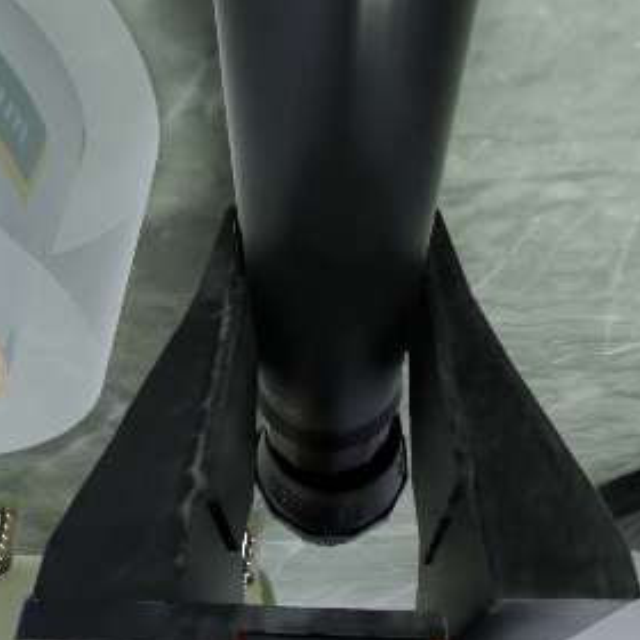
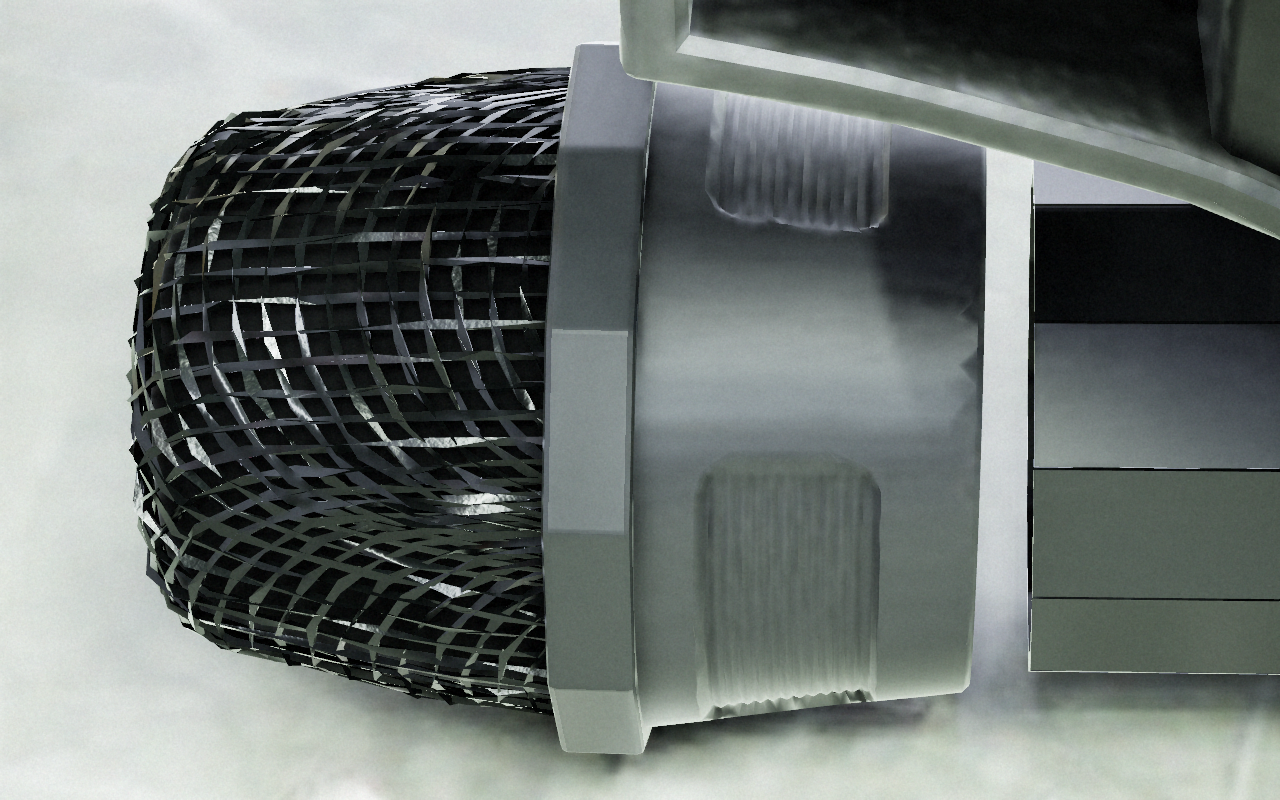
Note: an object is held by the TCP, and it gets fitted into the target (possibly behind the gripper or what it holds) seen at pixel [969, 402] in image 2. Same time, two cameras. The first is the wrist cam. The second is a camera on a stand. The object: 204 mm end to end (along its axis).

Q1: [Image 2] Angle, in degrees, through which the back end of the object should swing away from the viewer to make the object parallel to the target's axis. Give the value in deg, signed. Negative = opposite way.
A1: +1

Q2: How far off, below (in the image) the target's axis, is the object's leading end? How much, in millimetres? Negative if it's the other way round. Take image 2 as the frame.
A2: +0.7

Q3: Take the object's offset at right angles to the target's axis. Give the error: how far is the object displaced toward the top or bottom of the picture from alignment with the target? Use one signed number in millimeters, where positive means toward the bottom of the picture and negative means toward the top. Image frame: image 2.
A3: +0.7 mm

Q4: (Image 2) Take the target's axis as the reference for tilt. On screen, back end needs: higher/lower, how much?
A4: Lower, 2°

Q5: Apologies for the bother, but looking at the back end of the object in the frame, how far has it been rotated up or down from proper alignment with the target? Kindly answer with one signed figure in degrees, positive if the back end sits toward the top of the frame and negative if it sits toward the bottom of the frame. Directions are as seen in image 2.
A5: +2°

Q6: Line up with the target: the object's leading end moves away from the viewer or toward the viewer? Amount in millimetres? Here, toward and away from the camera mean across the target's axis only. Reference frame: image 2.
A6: 3.1 mm toward

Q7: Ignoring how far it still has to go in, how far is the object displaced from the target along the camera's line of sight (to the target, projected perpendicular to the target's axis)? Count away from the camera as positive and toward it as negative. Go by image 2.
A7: +3.1 mm

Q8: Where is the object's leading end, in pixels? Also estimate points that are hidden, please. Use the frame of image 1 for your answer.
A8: (326, 411)

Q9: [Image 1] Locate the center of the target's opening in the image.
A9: (333, 425)

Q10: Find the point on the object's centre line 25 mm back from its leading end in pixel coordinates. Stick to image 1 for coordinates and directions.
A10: (328, 370)

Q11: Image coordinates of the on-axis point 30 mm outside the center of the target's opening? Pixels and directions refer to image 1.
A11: (337, 374)

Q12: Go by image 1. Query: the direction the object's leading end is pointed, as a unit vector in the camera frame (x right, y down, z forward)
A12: [-0.01, 0.62, 0.78]

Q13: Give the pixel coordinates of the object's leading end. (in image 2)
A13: (1026, 414)

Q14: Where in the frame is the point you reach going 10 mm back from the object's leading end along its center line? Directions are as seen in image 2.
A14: (1167, 413)

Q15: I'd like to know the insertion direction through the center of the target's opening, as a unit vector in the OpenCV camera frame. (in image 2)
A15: [-1.00, -0.03, 0.07]

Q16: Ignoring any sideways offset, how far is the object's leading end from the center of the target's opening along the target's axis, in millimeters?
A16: 4.2 mm

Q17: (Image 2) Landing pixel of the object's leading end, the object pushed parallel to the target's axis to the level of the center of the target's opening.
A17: (968, 412)

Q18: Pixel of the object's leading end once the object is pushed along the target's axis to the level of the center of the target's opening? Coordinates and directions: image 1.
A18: (326, 417)
